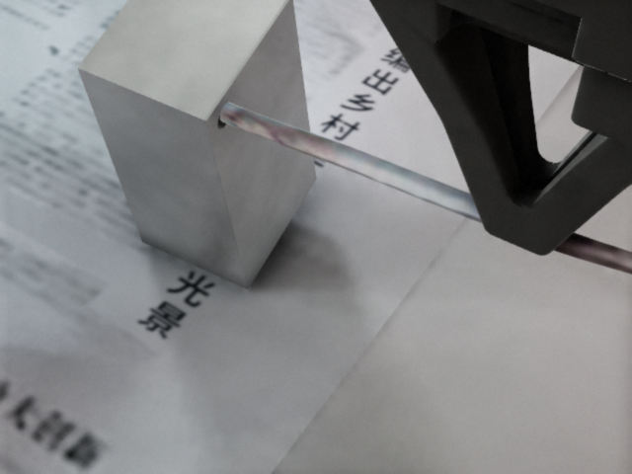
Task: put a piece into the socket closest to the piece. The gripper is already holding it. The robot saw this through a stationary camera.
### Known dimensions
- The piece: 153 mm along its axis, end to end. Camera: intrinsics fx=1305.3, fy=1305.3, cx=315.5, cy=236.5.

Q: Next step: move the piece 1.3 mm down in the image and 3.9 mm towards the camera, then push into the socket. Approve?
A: Not yet. That move goes the wrong way. Swing the piece's back end 3° away from the camera, pivoting on its leading end. Shift the piece 1.3 mm down in the image and 3.9 mm away from the camera. Then guide it straight in.
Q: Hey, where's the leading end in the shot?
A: (225, 111)
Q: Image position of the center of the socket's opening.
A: (224, 117)
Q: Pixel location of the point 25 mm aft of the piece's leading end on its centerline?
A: (320, 146)
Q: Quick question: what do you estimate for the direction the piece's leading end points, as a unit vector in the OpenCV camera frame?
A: [-0.87, -0.34, 0.34]
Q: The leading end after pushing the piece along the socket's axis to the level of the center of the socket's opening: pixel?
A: (220, 110)
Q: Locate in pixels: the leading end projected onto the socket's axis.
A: (229, 119)
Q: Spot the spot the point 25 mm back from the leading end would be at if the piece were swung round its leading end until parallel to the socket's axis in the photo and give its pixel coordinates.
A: (320, 151)
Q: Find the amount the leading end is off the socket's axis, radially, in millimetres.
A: 4.1
